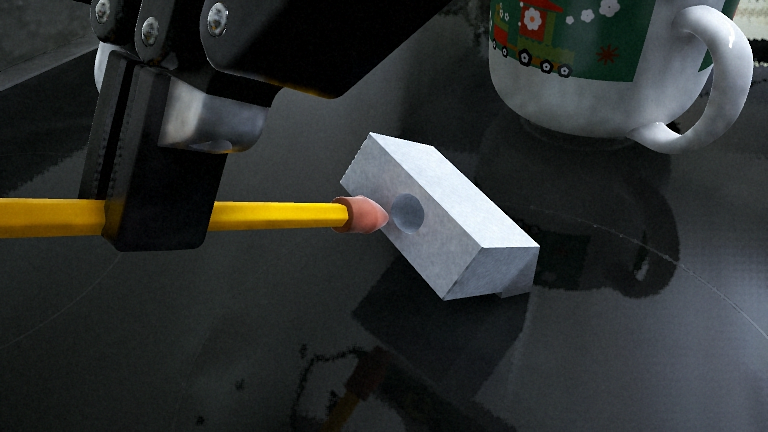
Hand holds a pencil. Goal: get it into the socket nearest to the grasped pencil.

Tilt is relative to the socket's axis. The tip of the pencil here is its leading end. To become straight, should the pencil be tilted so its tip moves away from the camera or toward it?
It should be tilted so its tip moves toward the camera.

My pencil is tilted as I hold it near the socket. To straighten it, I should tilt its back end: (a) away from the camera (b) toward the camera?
a

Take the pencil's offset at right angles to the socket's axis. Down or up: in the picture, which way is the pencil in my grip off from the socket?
down

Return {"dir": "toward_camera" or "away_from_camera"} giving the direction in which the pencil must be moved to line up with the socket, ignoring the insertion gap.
{"dir": "toward_camera"}

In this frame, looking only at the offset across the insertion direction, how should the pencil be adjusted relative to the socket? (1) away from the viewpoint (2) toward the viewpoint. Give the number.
2

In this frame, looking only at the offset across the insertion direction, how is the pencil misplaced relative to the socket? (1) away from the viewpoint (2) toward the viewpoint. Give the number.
1

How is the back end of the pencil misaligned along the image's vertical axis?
Tilted down

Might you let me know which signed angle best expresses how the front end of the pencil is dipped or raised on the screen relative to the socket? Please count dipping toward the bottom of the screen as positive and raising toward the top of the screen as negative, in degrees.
-2°
